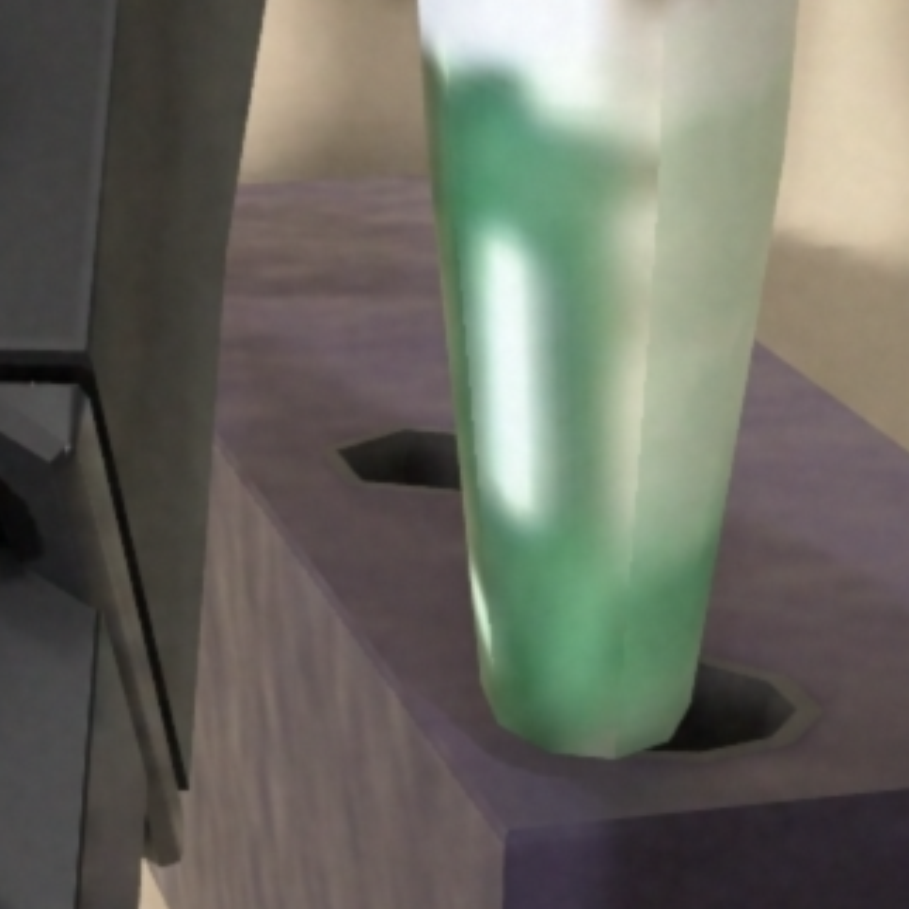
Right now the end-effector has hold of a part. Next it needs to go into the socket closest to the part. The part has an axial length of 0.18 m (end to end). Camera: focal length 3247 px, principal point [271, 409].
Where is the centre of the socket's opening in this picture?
[657, 704]
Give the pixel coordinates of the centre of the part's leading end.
[586, 702]
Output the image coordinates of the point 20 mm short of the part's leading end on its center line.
[594, 355]
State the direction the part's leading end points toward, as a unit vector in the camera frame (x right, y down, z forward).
[0.05, 0.76, 0.65]
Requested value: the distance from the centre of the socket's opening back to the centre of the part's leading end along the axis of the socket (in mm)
2
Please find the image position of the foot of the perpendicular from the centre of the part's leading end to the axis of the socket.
[659, 655]
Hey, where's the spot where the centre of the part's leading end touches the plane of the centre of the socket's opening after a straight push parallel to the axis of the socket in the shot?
[584, 754]
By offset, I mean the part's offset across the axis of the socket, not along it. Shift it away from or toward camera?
Away
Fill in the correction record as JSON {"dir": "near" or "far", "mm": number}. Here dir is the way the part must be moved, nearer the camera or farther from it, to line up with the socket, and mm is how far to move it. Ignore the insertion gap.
{"dir": "far", "mm": 6}
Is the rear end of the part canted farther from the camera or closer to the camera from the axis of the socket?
closer
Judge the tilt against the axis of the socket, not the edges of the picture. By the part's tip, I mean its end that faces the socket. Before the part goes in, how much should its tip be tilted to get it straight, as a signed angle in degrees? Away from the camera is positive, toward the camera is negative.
-23°
